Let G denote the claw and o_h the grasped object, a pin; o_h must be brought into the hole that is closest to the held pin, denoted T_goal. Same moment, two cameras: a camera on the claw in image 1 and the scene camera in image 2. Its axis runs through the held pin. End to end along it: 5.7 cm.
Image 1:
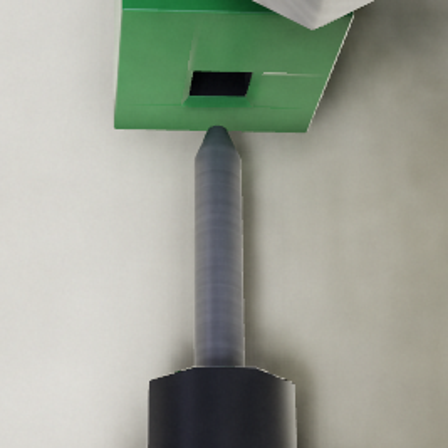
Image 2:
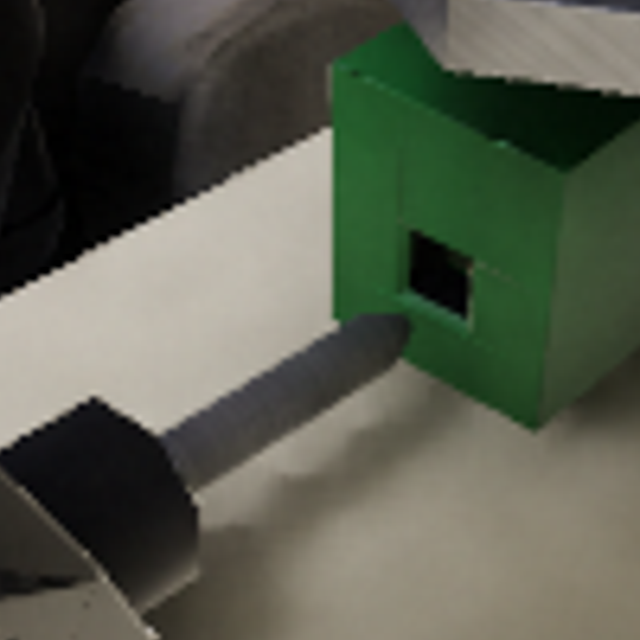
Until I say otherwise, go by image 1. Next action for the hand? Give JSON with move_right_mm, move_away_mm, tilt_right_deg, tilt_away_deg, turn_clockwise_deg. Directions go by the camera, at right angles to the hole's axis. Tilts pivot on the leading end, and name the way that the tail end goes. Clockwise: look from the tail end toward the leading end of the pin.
{"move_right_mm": 0.4, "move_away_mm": -2.5, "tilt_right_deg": 0, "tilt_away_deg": 4, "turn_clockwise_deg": 0}
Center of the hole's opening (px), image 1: [220, 87]
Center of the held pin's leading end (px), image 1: [217, 128]
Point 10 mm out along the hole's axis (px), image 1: [221, 175]
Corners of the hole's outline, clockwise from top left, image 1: [193, 72], [253, 73], [246, 102], [189, 101]
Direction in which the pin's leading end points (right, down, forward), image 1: [0.01, -0.94, 0.34]
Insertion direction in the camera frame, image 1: [0.01, -0.96, 0.27]
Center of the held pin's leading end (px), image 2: [405, 323]
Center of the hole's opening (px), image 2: [436, 278]
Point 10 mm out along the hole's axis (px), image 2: [352, 337]
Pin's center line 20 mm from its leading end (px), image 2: [226, 434]
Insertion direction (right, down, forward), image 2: [0.63, -0.52, 0.58]
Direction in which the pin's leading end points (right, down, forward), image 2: [0.63, -0.46, 0.62]
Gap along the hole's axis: 3 mm
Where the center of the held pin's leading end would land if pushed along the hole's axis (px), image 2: [433, 303]
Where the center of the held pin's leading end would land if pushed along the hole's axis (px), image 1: [216, 98]
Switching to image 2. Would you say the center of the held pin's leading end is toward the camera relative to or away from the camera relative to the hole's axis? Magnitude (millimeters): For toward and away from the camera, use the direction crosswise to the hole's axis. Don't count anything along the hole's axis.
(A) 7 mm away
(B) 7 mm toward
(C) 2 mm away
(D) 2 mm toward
C
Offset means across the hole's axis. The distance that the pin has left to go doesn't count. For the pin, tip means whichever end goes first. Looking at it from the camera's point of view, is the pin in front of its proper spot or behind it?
behind
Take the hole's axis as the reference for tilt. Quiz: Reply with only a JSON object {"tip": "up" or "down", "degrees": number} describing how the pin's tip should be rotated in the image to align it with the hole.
{"tip": "up", "degrees": 3}
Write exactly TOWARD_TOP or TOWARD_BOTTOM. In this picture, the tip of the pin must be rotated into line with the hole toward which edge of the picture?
TOWARD_TOP
